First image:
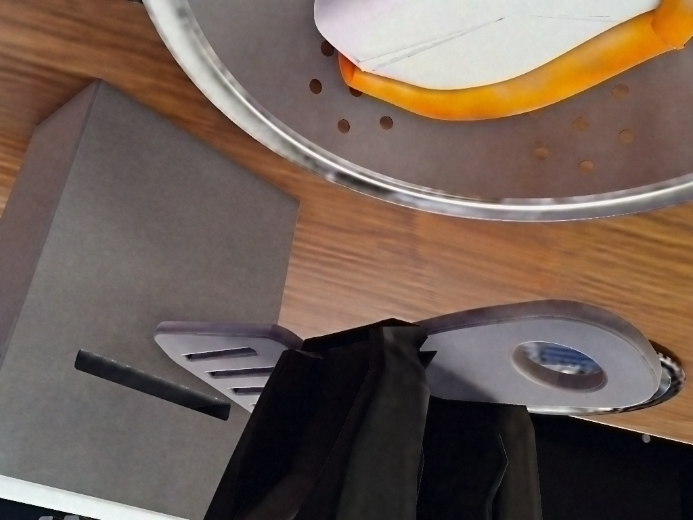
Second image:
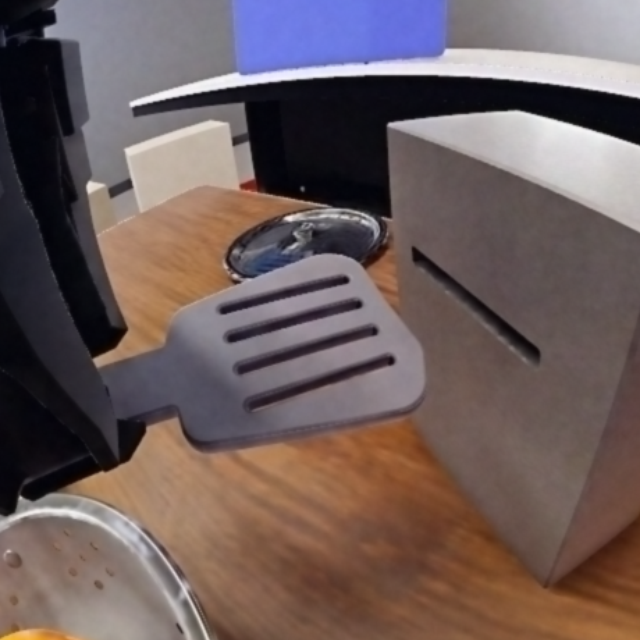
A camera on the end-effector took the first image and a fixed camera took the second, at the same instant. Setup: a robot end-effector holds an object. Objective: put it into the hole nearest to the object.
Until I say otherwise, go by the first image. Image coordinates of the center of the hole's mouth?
(158, 387)
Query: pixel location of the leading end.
(208, 378)
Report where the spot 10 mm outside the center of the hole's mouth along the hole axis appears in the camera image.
(183, 381)
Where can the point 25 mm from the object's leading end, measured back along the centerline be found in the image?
(279, 374)
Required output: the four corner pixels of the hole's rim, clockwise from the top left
(79, 347), (231, 403), (227, 421), (73, 368)
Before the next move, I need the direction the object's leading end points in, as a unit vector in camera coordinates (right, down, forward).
[-0.69, 0.15, 0.71]
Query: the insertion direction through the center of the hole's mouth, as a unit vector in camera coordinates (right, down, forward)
[-0.71, 0.23, 0.66]
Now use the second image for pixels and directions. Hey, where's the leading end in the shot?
(397, 313)
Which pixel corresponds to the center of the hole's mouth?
(464, 298)
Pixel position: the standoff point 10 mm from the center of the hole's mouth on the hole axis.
(414, 316)
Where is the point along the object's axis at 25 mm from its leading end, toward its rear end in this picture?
(261, 351)
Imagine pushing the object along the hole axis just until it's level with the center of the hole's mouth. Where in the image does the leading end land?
(448, 295)
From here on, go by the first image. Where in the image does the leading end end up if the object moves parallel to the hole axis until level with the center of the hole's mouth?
(181, 384)
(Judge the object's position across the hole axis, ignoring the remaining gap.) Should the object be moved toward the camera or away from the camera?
toward the camera
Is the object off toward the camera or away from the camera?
away from the camera
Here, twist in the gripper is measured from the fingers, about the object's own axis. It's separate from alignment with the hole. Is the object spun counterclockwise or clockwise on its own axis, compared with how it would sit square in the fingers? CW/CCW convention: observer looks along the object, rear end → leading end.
clockwise
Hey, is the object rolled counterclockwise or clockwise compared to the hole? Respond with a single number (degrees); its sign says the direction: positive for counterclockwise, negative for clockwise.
-13.1
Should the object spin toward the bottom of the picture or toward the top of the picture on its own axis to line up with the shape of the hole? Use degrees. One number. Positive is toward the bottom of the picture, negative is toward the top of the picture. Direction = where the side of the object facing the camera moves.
13.1
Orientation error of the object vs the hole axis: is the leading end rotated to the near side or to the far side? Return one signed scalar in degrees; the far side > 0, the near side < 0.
3.4
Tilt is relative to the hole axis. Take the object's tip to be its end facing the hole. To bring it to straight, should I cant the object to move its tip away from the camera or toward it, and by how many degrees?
Tip toward the camera, 3.4°
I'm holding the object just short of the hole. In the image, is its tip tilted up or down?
Up
